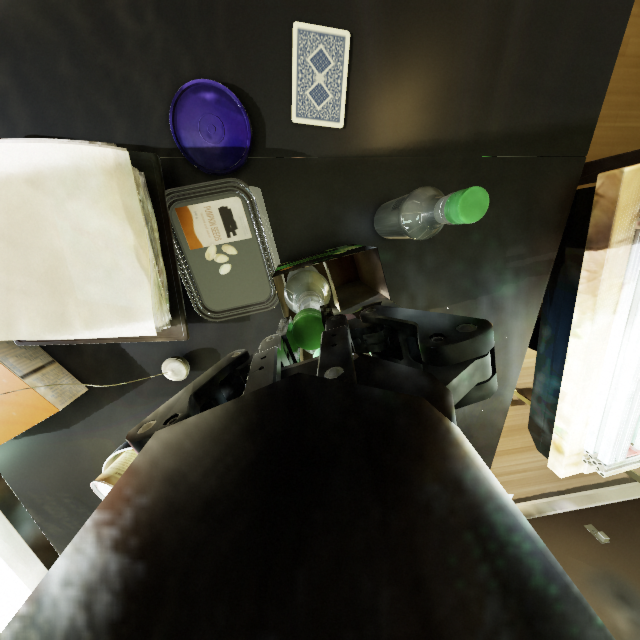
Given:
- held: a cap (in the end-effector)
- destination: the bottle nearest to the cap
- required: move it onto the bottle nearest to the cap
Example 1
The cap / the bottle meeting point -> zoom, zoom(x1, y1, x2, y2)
zoom(240, 270, 340, 370)
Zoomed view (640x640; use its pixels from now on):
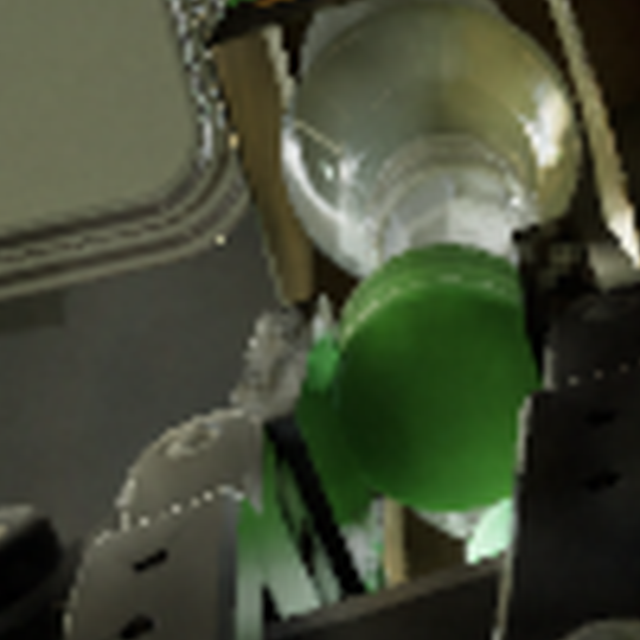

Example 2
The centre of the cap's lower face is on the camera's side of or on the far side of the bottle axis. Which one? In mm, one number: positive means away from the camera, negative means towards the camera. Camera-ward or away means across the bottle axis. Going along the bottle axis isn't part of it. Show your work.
Leading end at [448, 346], bottle at [464, 274]
Gap along the axis ≈ 20.5 mm
Pushed straight on, it lands at [436, 289]
Its miss has a component of 9.0 px away from the camera
Scale that way ≈ 7.46 px/mm
Offset = 9.0 / 7.46 = 1.2 mm
Final answer: +1.2
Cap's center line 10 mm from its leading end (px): [449, 380]
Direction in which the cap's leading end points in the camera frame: [-0.06, -0.35, 0.94]
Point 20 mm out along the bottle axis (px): [479, 327]
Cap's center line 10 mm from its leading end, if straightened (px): [454, 379]
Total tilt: 3°
